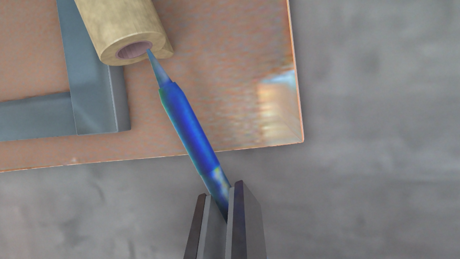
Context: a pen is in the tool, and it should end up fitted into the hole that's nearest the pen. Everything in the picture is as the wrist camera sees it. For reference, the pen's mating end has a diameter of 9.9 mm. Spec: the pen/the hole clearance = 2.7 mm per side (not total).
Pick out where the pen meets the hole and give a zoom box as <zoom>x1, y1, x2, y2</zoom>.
<zoom>80, 0, 210, 130</zoom>
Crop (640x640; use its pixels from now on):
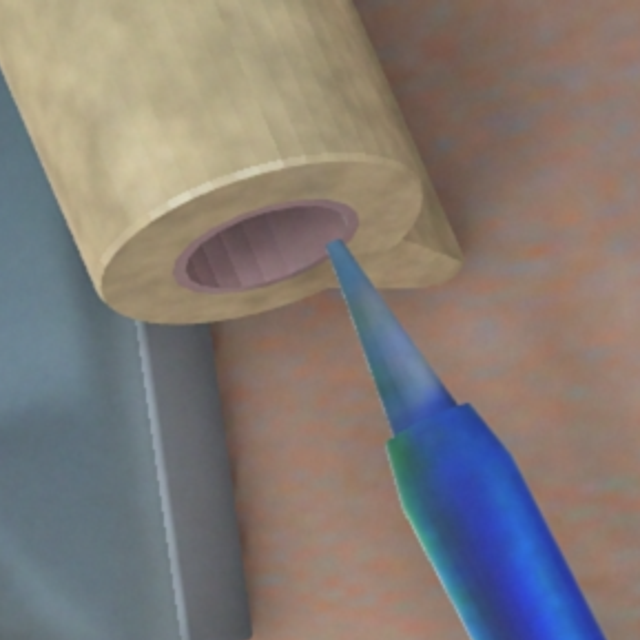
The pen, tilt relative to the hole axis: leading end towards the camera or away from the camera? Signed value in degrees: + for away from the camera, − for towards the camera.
-7
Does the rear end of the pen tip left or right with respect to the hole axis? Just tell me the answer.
right
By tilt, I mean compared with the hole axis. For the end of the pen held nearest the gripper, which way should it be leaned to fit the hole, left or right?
left
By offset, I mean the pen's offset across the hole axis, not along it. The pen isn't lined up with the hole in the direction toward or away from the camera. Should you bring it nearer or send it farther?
Farther
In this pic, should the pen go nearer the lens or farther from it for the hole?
Farther
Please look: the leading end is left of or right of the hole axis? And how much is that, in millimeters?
5.7 mm right
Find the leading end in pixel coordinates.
(333, 243)
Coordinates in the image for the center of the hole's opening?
(268, 248)
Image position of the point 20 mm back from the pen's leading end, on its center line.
(435, 438)
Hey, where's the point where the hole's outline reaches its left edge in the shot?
(187, 276)
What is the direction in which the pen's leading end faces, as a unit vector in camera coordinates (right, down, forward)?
[-0.44, -0.89, -0.12]
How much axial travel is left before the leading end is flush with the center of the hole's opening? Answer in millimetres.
2.5 mm
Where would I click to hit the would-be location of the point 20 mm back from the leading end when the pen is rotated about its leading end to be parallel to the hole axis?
(418, 440)
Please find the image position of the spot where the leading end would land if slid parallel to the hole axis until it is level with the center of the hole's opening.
(322, 218)
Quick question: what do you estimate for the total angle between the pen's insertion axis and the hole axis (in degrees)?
8
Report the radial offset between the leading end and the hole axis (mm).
6.2
